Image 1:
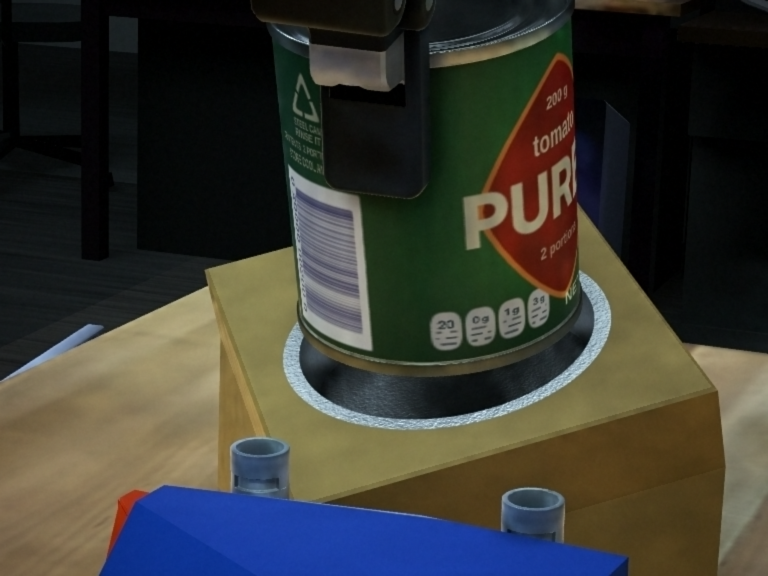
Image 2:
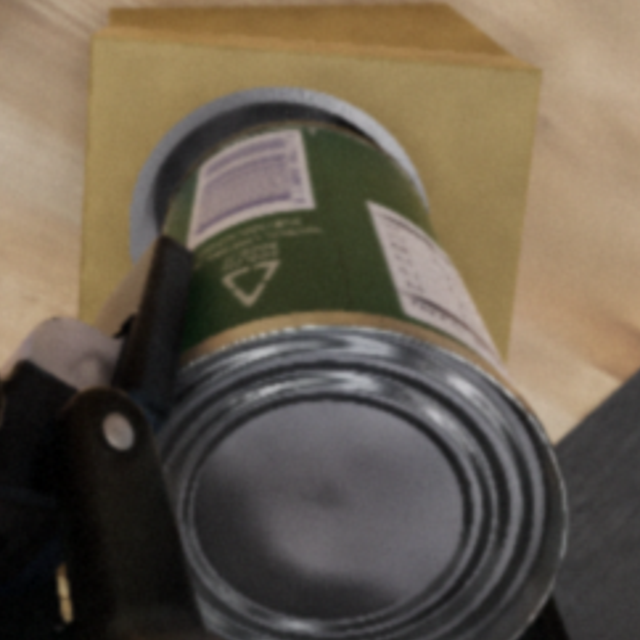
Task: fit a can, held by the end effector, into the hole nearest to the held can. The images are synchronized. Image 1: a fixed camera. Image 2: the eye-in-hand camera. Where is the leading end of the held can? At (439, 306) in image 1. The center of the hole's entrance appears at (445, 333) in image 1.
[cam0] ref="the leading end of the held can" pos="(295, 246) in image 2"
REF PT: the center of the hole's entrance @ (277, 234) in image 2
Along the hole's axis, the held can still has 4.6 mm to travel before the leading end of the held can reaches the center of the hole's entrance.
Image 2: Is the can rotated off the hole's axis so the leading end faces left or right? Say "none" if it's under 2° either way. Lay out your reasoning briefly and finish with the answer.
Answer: Leading end at (295, 246)
50 mm back along its center line: (312, 397)
If it were straight, that would be at (304, 370)
The difference has a component of 6.6 px right
At about 5.7 px/mm, that's 6.6 / 5.7 = 1.2 mm
Its rear end leans asin(1.2 / 50) = 1° that way, so its leading end points left
Final answer: none

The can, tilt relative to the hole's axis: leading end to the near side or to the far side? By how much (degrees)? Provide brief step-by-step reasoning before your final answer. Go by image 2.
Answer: Leading end at (295, 246)
50 mm back along its center line: (312, 397)
If it were straight, that would be at (304, 370)
The difference has a component of 28.7 px to the far side
At about 5.31 px/mm, that's 28.7 / 5.31 = 5.4 mm
Its rear end leans asin(5.4 / 50) = 6° that way, so its leading end points to the near side
Final answer: near side, 6°

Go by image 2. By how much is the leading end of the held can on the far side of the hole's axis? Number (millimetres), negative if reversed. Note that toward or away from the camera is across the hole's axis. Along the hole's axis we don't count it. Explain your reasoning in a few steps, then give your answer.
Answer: Image 2: leading end at (295, 246), hole at (277, 234)
Image 1: leading end at (439, 306), hole at (445, 333)
Let g be the gap along the axis, d the offset away from image 2's camera, and s the offset to the right in image 2
s ≈ 4.3 mm
In image 2 it looks 2.7 mm out along the axis: 0.4 g + 0.92 d - 0.03 s = 2.7
In image 1 it looks 6.3 mm out along the axis: 0.85 g + 0.16 d + 0.5 s = 6.3
Solving: g = 4.7 mm, d = 1.0 mm
Final answer: 1.0

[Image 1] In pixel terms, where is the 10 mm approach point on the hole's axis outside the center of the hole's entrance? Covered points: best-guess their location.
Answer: (439, 296)

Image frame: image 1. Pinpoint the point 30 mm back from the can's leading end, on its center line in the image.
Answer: (432, 189)

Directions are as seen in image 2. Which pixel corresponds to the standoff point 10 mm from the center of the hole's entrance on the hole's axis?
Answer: (278, 252)

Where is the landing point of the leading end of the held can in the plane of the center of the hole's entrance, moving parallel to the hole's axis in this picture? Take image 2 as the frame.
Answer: (294, 238)

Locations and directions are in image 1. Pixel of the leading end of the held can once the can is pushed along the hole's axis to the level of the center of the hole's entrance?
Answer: (442, 323)

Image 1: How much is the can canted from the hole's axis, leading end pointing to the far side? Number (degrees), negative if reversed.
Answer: -3

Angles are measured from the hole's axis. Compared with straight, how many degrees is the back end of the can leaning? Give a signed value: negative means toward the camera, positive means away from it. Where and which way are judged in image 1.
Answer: +3°
